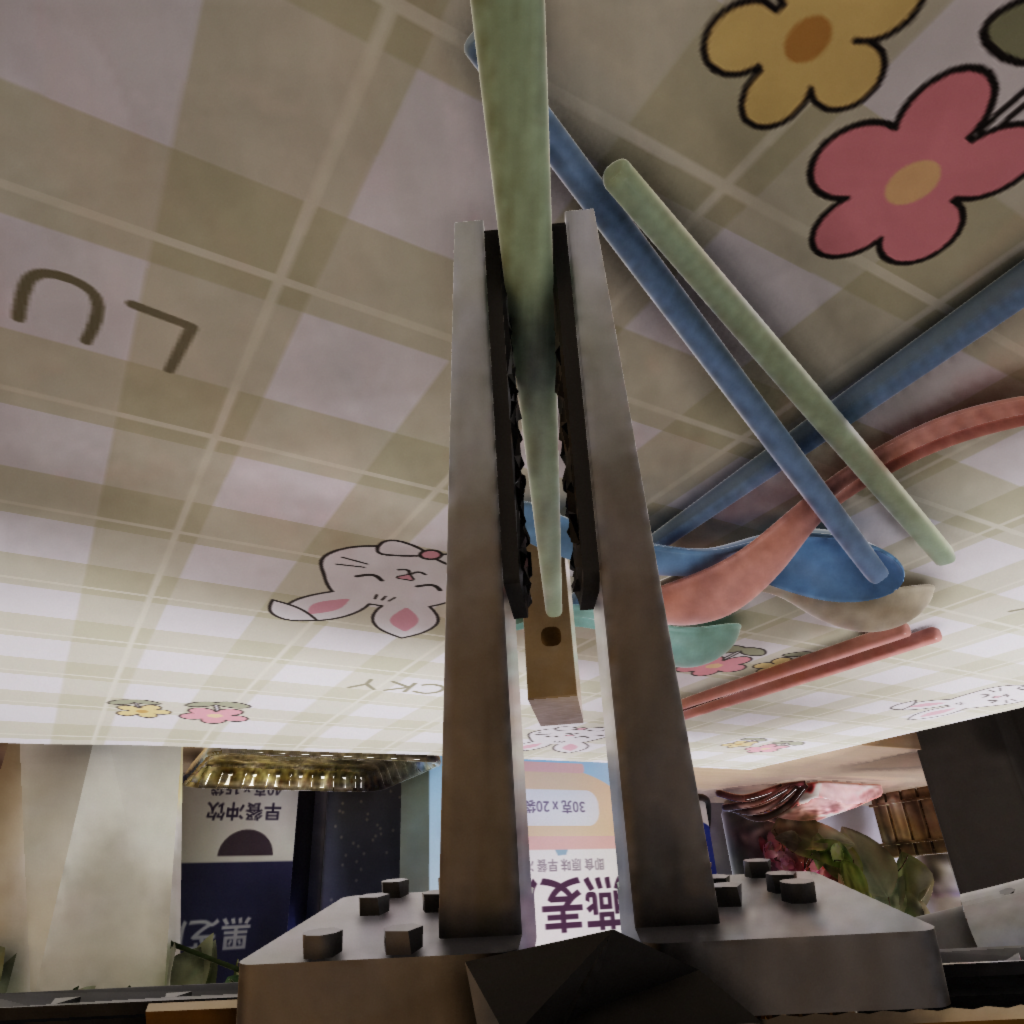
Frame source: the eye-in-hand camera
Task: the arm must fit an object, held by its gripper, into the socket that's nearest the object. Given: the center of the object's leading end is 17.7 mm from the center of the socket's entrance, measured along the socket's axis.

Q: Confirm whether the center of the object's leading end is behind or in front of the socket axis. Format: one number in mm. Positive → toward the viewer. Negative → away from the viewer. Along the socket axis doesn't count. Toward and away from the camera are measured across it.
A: -1.5
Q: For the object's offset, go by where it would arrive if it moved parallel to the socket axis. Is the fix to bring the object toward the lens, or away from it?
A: Toward the lens, 1.5 mm.
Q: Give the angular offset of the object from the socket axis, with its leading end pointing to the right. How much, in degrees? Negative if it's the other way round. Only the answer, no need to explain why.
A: -3
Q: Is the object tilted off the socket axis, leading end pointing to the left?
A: yes
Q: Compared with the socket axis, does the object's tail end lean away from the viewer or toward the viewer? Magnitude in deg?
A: 1 degree toward
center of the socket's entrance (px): (551, 636)
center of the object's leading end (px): (553, 610)
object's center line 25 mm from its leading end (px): (551, 578)
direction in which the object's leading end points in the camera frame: [0.08, 0.46, 0.88]
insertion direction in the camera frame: [0.14, 0.46, 0.88]
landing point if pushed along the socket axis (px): (558, 629)
